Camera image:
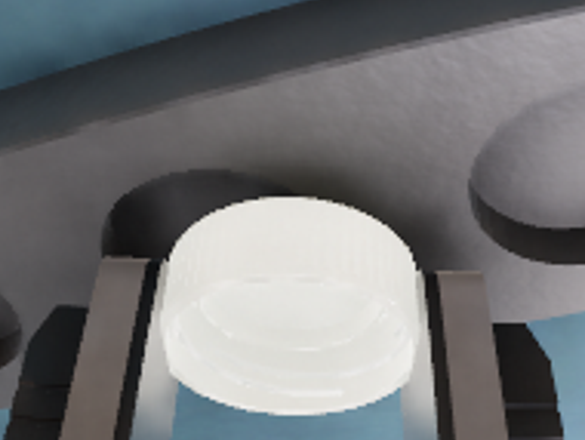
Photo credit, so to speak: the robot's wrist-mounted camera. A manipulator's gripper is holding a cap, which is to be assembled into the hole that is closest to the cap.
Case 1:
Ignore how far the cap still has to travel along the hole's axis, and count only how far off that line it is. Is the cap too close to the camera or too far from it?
Too close
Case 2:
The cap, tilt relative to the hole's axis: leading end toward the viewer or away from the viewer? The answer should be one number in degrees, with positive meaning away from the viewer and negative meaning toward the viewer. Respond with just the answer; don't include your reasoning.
-4
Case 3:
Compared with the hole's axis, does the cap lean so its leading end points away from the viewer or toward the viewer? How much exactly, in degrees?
4 degrees toward
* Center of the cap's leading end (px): (292, 274)
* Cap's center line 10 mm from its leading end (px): (289, 346)
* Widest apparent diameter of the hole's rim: 237 px
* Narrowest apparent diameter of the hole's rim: 158 px
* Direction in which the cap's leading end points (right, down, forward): [0.02, -0.80, 0.60]
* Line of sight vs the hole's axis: 49 degrees
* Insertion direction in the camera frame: [0.01, -0.75, 0.66]
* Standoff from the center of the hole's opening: 6.4 mm
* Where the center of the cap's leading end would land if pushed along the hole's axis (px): (293, 234)
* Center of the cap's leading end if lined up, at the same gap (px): (213, 296)
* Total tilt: 4 degrees
